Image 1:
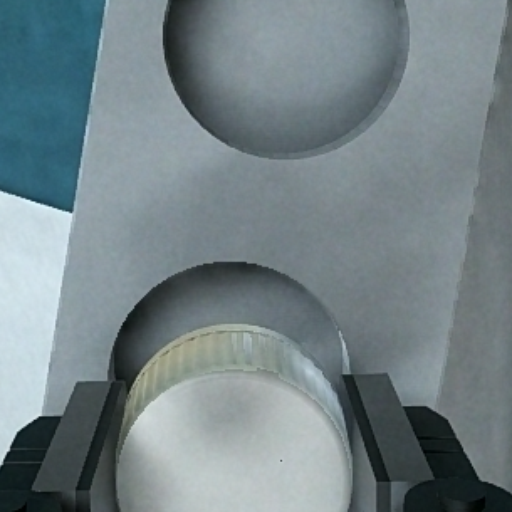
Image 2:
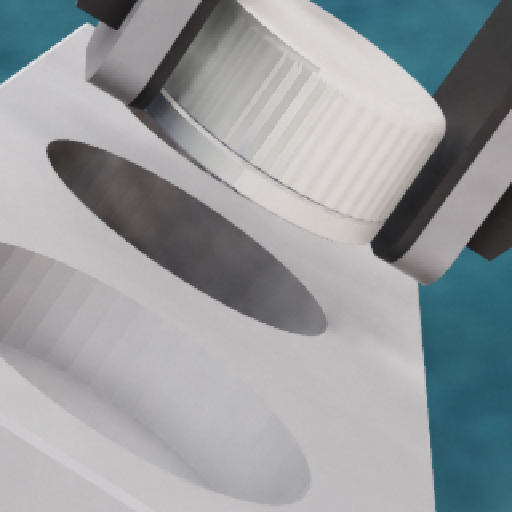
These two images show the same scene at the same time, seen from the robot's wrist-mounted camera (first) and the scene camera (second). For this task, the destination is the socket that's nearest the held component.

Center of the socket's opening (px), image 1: [229, 381]
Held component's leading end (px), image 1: [233, 430]
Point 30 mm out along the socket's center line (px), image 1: [231, 455]
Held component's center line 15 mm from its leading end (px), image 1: [233, 478]
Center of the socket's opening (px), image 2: [189, 235]
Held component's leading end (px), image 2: [254, 158]
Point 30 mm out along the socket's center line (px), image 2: [335, 23]
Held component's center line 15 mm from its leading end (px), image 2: [328, 52]
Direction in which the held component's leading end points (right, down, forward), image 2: [-0.57, 0.80, 0.18]
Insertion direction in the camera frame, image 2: [-0.57, 0.81, 0.11]
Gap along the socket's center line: 12.3 mm
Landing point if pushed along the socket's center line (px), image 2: [194, 246]
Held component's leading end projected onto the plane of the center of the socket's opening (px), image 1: [232, 401]
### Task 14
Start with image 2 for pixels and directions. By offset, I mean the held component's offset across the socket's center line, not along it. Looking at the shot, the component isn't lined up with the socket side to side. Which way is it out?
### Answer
Right
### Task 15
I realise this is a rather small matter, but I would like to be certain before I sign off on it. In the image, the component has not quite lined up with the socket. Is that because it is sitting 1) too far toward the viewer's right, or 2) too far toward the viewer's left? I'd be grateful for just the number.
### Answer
1
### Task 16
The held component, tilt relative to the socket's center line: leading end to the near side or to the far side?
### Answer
Far side
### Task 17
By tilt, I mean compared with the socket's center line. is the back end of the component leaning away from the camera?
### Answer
no
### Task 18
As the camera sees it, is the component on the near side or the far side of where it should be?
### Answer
the near side
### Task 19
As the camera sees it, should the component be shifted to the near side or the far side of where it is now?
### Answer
the far side
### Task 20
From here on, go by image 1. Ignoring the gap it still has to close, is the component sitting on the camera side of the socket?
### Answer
No
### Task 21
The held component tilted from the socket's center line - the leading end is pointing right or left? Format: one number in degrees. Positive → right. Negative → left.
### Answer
+1
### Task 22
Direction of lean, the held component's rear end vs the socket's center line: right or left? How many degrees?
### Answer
Left, 1°
